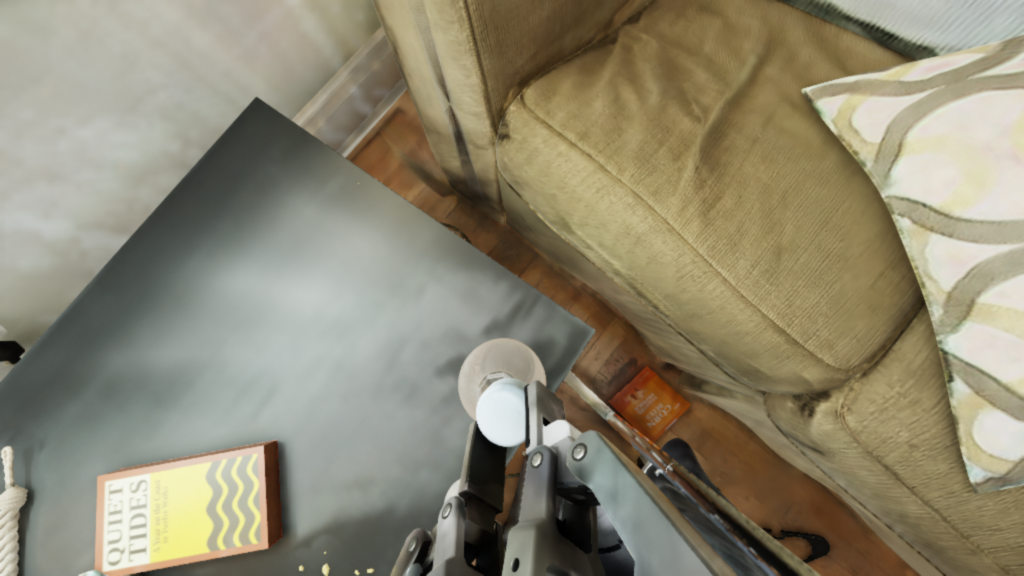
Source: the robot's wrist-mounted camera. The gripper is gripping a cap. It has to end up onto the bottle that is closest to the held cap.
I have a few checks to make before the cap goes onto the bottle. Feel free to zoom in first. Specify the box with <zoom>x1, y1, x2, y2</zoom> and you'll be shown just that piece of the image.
<zoom>430, 330, 570, 470</zoom>
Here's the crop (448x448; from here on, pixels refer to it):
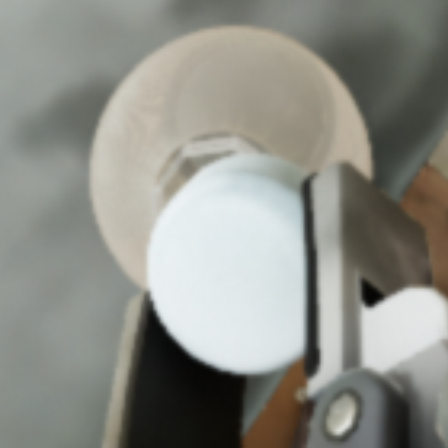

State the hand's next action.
Swing the cap's tail end 9 deg right and 6 deg up in the image, pivoting on its leading end. Shift the cap 7.0 mm left and 3.1 mm up in the image. Then slide it straight on.
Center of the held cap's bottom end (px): (256, 246)
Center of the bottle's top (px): (217, 213)
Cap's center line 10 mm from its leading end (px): (244, 268)

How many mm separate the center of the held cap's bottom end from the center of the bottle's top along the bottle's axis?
Hard to tell when looking along the axis: probably 0 to 15 mm. A look from the side would help.
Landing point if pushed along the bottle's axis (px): (258, 232)
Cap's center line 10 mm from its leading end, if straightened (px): (254, 261)
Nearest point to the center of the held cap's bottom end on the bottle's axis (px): (213, 226)
